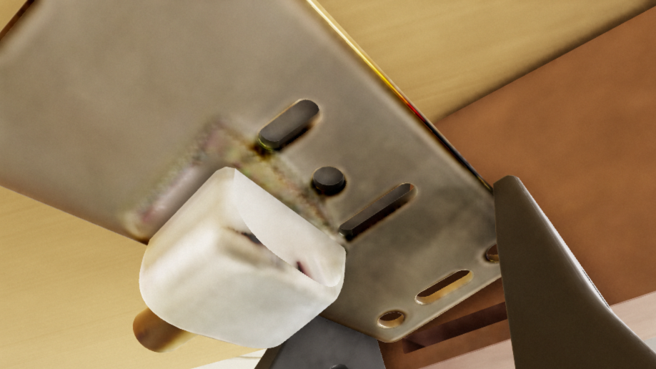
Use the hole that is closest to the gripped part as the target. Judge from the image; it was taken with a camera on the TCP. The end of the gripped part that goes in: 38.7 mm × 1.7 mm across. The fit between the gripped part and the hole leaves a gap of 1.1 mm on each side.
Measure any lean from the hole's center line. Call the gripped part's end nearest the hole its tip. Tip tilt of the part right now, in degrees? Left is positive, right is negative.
-8°
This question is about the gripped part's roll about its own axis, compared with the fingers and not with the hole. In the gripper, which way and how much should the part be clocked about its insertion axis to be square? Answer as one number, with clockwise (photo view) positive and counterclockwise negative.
6°
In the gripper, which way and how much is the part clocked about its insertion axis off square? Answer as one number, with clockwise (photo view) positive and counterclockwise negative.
-6°
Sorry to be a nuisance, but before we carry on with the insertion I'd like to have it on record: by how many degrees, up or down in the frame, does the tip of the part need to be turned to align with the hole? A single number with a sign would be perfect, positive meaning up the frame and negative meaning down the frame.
+6°
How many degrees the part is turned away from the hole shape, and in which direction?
8° counterclockwise
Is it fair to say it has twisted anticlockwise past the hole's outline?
Yes
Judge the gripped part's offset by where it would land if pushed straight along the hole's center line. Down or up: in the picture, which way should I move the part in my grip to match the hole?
down
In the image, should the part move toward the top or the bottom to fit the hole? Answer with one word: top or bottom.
bottom
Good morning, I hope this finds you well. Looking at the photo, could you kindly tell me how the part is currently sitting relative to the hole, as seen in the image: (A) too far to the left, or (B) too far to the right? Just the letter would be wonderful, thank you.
A
